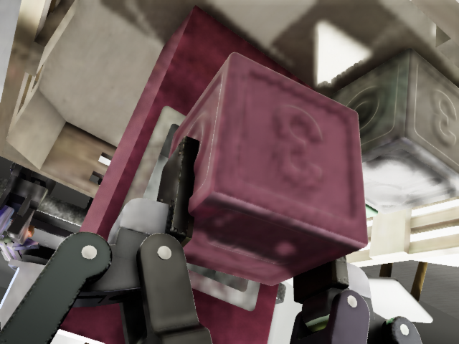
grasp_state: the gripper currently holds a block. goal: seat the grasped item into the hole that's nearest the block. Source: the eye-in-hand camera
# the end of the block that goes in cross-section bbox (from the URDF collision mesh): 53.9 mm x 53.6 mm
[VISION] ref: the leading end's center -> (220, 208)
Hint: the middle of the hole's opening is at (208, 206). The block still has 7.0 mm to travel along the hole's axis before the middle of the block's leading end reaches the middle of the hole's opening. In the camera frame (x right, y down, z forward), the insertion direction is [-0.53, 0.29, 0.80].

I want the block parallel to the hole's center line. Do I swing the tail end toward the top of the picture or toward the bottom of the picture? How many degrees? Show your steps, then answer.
Leading end at (220, 208)
50 mm back along its center line: (290, 151)
If it were straight, that would be at (301, 174)
The difference has a component of 25.3 px toward the top of the picture
At about 3.14 px/mm, that's 25.3 / 3.14 = 8.1 mm
Its tail end leans asin(8.1 / 50) = 9° that way, so its leading end points toward the bottom of the picture
Answer: Down, 9°

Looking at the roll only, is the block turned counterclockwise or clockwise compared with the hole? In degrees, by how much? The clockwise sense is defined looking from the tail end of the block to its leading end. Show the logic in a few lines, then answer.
Across its leading end, its midline runs from (160, 188) to (274, 226)
Matched to the hole, that would run from (161, 182) to (274, 232)
So it's rolled about 5° counterclockwise
Answer: Counterclockwise, 5°

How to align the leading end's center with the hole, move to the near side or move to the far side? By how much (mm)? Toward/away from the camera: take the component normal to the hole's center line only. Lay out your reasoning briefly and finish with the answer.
Leading end at (220, 208), hole at (208, 206)
Gap along the axis ≈ 7.0 mm
Pushed straight in, it lands at (211, 212)
Its miss has a component of 1.0 px to the far side
Scale that way ≈ 1.99 px/mm
Offset = 1.0 / 1.99 = 0.5 mm
Answer: Near side, 0.5 mm

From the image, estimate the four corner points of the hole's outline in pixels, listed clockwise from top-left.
(172, 122), (272, 179), (245, 293), (124, 242)

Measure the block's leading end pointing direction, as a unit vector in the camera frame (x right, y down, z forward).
[-0.47, 0.43, 0.77]
